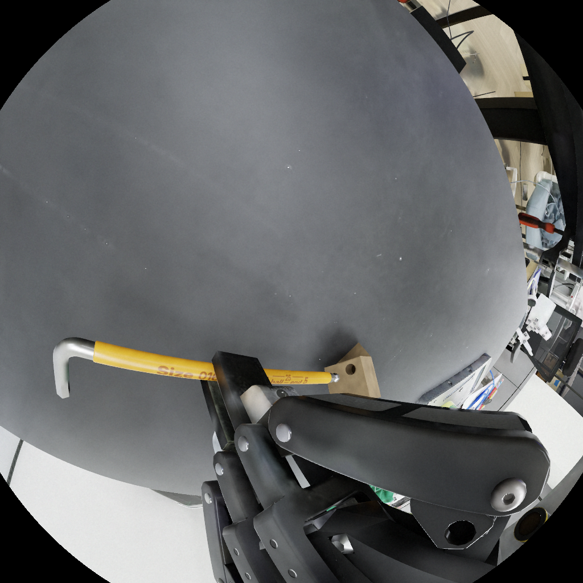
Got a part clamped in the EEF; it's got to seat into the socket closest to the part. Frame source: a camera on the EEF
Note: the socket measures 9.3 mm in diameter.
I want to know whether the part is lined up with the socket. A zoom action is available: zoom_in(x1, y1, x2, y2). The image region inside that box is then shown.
zoom_in(300, 330, 400, 430)
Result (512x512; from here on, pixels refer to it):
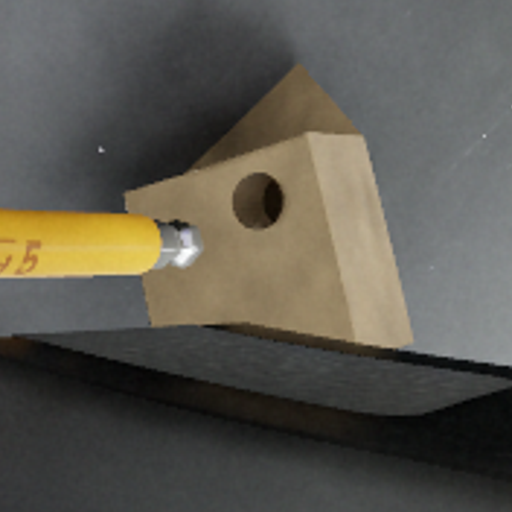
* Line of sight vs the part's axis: 34°
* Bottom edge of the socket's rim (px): (258, 230)
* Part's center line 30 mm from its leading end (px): (43, 243)
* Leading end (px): (188, 243)
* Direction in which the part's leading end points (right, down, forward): [0.70, 0.27, 0.66]
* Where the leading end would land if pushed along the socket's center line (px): (285, 235)

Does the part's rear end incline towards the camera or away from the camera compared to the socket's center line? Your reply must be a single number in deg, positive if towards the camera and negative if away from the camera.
-4
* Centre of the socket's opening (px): (257, 201)

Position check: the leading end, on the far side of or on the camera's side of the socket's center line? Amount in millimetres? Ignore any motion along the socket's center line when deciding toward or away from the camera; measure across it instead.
Camera's side, 4.7 mm

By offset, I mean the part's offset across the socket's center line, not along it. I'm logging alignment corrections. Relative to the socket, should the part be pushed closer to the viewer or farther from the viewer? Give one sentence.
It should be pushed farther from the viewer.
